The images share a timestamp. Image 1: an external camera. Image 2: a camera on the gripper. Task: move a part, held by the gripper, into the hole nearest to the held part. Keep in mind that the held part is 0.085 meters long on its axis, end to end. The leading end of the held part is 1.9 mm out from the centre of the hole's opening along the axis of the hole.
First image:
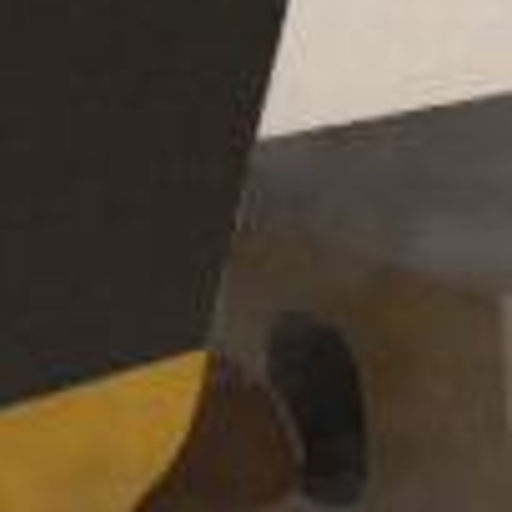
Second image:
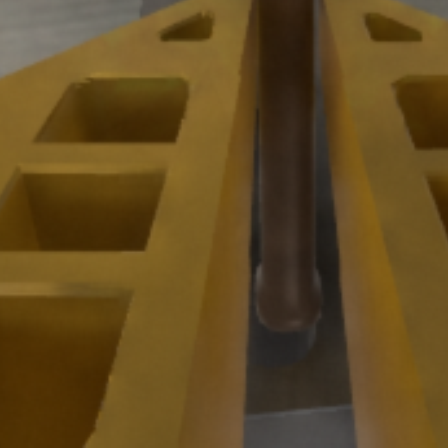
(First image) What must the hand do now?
Swing the part's rear end 17° toward the top of the picture and 8° to the near side, pivoting on its leading end. Move the part 1.8 mm to the near side. Then push it straight in.
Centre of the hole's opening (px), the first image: (316, 410)
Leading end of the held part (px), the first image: (266, 413)
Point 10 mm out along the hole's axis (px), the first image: (145, 445)
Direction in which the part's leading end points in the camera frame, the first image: [0.82, -0.48, 0.32]
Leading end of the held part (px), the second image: (288, 305)
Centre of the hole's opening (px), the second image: (274, 315)
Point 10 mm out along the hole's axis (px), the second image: (271, 276)
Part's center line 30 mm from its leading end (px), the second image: (286, 93)
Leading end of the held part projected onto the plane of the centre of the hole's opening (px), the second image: (288, 313)
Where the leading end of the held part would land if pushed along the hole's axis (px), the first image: (299, 407)
